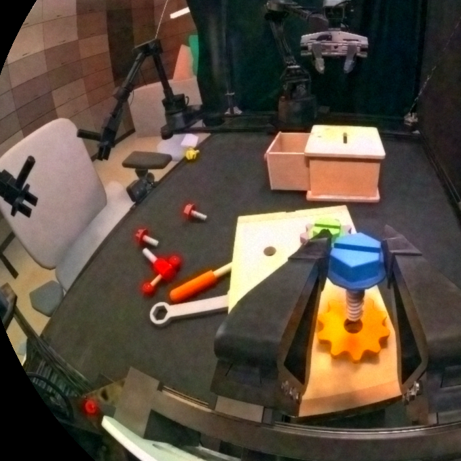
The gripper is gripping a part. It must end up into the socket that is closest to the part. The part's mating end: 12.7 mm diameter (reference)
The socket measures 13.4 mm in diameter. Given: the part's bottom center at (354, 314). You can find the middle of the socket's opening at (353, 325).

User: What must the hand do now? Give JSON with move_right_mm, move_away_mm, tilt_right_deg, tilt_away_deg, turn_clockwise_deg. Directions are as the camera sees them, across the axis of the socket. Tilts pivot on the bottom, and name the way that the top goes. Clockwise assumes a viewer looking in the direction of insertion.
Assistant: {"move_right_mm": 0.4, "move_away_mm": 0.0, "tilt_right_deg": 5, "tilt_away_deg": -7, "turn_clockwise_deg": 0}

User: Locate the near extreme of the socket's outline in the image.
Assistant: (351, 333)

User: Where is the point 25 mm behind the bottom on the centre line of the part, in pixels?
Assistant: (355, 291)

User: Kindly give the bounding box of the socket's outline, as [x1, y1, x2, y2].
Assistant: [343, 316, 362, 333]

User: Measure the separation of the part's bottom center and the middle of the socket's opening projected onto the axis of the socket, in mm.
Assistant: 16.7 mm

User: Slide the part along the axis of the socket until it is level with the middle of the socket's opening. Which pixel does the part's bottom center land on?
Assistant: (352, 325)

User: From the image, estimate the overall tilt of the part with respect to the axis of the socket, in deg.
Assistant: 8 degrees
